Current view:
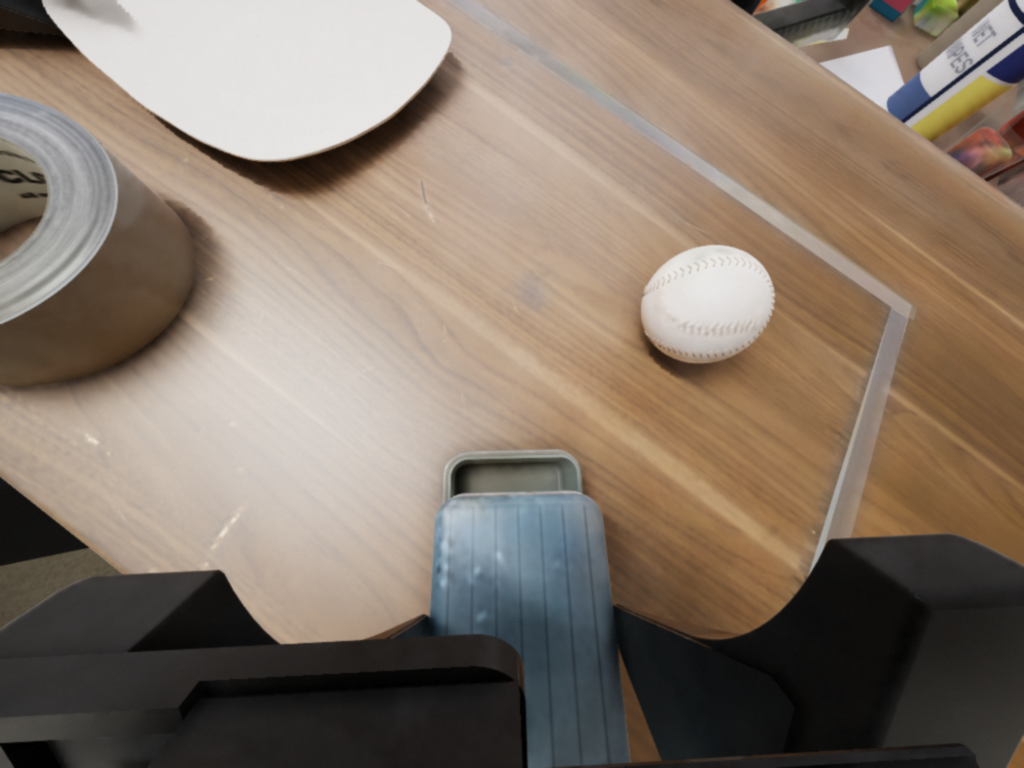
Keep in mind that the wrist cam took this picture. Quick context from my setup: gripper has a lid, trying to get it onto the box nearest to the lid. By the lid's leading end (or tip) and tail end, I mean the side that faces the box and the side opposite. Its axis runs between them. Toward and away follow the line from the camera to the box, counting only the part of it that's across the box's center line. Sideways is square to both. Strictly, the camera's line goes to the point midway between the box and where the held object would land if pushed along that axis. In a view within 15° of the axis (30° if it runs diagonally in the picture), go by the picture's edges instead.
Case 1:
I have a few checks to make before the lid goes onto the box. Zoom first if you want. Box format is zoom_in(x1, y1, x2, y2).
zoom_in(250, 318, 700, 768)
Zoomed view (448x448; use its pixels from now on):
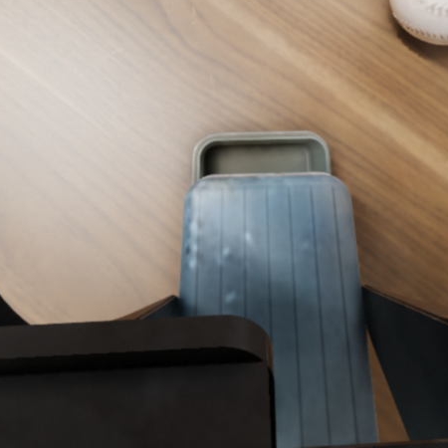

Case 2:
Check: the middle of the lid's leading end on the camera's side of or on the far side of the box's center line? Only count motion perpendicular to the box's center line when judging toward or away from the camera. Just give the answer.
Far side

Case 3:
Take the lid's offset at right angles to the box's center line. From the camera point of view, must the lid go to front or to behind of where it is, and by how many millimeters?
To front, 16.8 mm

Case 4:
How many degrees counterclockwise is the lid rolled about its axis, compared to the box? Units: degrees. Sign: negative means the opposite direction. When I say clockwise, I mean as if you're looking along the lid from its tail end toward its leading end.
-1

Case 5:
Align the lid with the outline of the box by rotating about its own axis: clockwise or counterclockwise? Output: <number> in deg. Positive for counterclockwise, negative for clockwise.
1

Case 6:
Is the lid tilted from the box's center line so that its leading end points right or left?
Right

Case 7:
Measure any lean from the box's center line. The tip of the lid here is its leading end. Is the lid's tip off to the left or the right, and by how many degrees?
The right, 5°

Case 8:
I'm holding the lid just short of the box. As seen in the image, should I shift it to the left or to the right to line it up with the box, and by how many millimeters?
To the right, 12.4 mm

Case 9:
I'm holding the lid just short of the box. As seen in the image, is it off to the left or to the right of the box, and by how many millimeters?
To the left, 12.4 mm

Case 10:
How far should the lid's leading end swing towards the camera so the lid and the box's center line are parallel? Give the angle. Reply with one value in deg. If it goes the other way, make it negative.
10

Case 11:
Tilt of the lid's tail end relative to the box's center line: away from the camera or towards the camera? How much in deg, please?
10° towards

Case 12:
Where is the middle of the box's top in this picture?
(268, 250)

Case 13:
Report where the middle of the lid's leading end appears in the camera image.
(270, 314)

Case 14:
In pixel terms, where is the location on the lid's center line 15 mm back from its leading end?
(271, 327)

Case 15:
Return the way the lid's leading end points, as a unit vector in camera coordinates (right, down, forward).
[0.00, 0.35, 0.94]

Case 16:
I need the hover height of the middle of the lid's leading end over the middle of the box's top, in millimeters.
17.5

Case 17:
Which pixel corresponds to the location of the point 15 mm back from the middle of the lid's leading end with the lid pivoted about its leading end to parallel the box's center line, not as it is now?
(277, 331)

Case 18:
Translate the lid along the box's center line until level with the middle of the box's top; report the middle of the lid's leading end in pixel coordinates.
(263, 297)
